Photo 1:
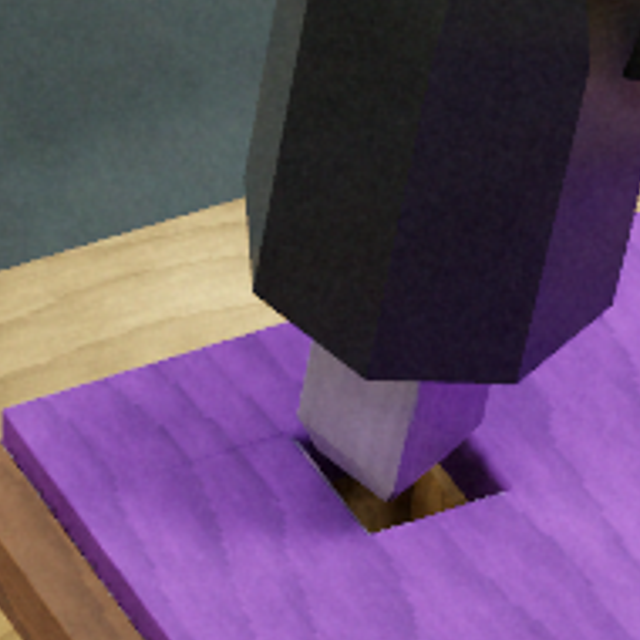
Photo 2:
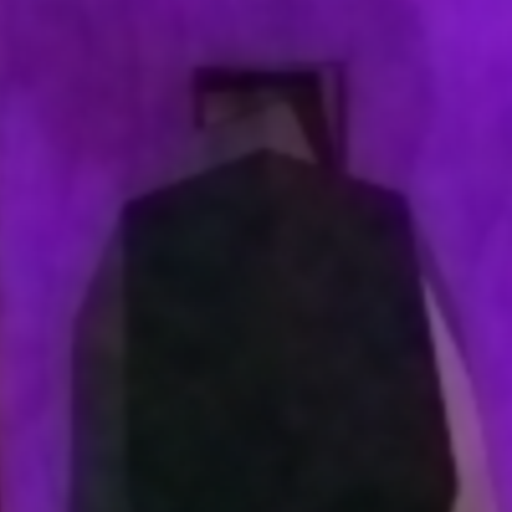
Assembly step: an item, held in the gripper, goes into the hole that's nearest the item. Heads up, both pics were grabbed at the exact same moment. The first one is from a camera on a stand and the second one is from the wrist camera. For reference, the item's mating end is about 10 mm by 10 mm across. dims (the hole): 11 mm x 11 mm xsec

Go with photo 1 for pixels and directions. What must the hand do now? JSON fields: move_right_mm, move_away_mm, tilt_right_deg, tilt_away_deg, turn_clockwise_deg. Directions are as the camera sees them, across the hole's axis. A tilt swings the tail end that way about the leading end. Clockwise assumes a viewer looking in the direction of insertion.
{"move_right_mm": 1.4, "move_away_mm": 1.0, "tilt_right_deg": -6, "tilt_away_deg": 10, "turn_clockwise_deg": 22}
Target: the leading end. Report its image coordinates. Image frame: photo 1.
[382, 451]
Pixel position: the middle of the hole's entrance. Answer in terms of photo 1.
[400, 459]
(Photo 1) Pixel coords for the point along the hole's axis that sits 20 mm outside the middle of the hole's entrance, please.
[412, 253]
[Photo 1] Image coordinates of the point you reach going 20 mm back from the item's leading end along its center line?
[419, 279]
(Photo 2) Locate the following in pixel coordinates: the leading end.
[251, 149]
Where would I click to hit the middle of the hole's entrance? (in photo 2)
[271, 140]
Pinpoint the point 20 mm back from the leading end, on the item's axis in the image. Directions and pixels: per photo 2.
[263, 284]
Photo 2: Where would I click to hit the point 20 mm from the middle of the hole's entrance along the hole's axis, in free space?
[284, 226]
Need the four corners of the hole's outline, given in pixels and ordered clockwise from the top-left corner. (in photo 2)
[197, 72], [343, 67], [344, 205], [202, 210]
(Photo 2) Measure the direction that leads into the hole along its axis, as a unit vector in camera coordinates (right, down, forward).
[-0.04, -0.43, 0.90]
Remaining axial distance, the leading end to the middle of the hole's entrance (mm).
2 mm
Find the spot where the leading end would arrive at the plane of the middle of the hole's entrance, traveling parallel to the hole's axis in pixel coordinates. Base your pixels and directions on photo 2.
[250, 143]
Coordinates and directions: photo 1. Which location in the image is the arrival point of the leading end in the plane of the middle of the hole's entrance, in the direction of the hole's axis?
[381, 467]
